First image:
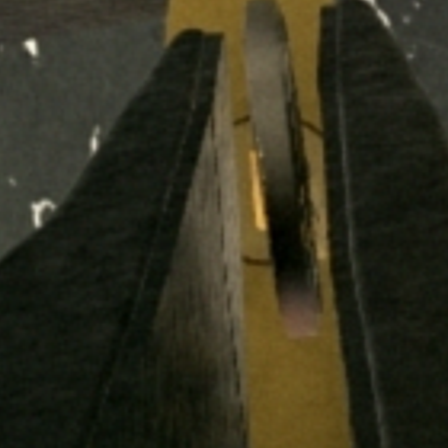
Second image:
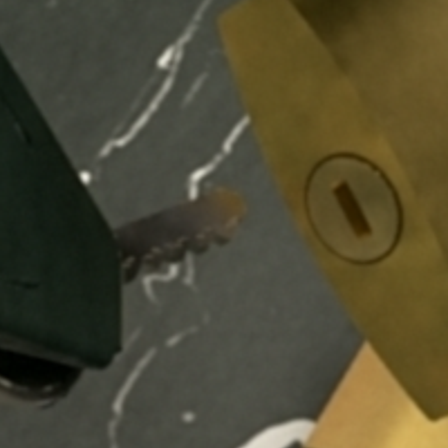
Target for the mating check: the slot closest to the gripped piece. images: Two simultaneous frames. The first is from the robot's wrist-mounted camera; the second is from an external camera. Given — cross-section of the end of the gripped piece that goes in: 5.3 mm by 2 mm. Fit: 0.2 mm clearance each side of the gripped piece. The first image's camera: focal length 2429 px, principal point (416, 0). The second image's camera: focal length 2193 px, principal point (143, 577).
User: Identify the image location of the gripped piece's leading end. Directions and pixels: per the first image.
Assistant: (312, 234)
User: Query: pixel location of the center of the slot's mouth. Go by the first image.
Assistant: (268, 188)
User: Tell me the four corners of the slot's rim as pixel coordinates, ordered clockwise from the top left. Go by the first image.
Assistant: (248, 150), (279, 146), (288, 226), (257, 230)
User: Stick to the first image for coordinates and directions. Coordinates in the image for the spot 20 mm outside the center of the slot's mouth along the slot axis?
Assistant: (245, 121)
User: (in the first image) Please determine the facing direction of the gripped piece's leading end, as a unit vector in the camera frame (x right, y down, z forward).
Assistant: [0.01, 0.20, 0.98]
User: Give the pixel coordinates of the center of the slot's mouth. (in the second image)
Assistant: (352, 209)
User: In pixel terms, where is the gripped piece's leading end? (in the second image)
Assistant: (238, 203)
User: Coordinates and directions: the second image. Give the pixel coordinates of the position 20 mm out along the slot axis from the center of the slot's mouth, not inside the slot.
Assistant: (236, 282)
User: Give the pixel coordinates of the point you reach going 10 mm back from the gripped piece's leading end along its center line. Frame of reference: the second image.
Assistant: (172, 229)
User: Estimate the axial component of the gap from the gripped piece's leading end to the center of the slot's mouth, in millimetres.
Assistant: 11
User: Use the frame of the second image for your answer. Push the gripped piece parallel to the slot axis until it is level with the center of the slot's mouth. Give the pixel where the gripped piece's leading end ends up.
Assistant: (300, 167)
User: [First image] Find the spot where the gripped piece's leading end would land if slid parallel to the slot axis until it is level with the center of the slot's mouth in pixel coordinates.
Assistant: (321, 264)
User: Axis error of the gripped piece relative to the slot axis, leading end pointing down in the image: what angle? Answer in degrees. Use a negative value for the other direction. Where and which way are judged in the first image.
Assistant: -6
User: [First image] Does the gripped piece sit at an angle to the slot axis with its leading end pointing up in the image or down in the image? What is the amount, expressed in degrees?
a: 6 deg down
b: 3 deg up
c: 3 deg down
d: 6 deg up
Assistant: d
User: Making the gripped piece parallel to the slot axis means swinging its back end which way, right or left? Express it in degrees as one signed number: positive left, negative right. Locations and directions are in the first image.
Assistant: +1
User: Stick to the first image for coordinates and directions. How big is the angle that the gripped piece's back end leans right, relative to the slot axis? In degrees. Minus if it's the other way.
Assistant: +1
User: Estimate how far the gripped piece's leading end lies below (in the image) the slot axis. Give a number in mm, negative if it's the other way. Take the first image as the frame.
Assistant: +6
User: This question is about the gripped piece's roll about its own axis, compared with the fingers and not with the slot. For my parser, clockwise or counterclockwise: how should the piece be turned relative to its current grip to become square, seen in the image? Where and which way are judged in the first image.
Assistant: clockwise
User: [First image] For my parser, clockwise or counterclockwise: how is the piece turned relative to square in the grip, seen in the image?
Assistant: counterclockwise
